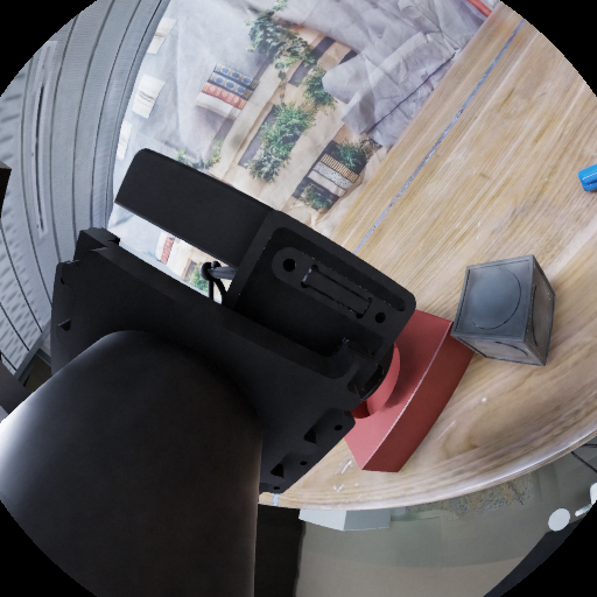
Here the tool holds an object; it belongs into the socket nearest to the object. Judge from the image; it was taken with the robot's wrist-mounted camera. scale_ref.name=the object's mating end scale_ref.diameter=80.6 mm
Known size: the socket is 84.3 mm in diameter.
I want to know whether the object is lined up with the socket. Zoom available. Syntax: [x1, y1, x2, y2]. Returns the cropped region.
[140, 150, 490, 500]
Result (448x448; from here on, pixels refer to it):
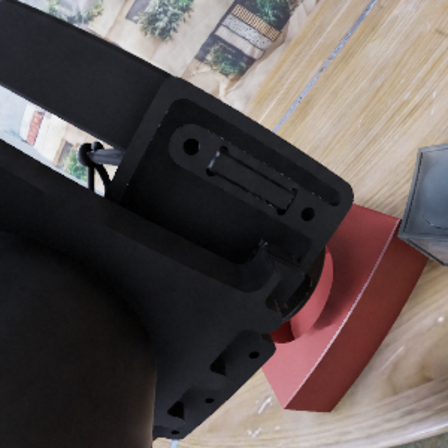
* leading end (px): [281, 267]
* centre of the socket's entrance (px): [292, 288]
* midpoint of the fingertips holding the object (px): [193, 241]
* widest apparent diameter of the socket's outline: 113 px
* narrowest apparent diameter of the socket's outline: 64 px
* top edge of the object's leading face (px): [303, 212]
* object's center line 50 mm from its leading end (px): [216, 239]
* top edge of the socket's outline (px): [312, 235]
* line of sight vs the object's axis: 54 degrees
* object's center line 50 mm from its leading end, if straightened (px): [213, 239]
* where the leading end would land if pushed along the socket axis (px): [315, 281]
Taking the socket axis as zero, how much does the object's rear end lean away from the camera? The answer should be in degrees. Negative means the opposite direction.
-4
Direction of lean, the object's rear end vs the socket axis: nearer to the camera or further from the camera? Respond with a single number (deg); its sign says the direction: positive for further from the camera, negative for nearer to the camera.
-4
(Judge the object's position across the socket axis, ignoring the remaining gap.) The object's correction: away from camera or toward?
Away from the camera.
